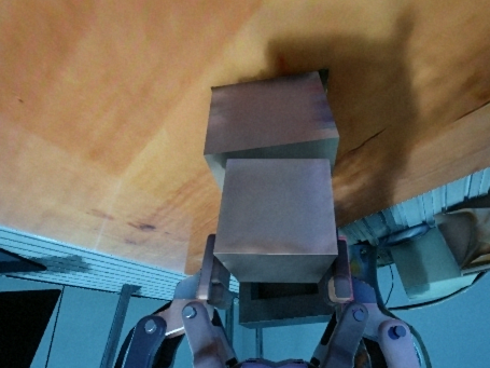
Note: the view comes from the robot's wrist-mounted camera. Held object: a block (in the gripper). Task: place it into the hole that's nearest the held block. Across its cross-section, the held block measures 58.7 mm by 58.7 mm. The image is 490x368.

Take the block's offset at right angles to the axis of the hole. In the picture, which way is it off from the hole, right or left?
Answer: right
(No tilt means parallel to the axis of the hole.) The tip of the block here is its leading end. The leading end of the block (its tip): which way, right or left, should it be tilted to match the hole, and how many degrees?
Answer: Right, 4°
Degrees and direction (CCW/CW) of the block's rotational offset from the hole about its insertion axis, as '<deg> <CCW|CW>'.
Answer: 6 CW
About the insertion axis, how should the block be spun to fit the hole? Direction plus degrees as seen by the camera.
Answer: CCW 6°
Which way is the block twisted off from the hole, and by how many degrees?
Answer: Clockwise, 6°
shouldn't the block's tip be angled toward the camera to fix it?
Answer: yes
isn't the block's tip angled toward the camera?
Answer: no
